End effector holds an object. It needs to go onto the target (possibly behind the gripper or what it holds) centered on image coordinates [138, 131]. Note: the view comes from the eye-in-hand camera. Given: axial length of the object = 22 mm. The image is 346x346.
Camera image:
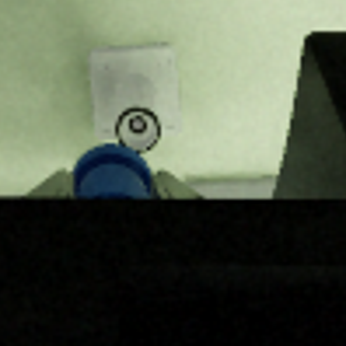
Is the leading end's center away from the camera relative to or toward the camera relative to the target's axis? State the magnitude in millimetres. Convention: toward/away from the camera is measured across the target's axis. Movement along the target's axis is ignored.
Away, 3.1 mm

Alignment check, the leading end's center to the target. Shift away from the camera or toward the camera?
Toward

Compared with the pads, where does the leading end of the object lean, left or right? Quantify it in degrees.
Can't tell exactly from this view: probably between 36.0° left and 14.0° right. A closer look or another angle would help.

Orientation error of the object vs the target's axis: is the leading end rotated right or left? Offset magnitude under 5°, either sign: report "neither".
neither

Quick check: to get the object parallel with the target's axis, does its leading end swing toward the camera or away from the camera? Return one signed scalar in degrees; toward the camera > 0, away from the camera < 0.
+1.7
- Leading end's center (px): [111, 186]
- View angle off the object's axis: 27.4°
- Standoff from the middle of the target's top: 12.4 mm
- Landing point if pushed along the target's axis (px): [111, 148]
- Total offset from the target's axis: 5.9 mm
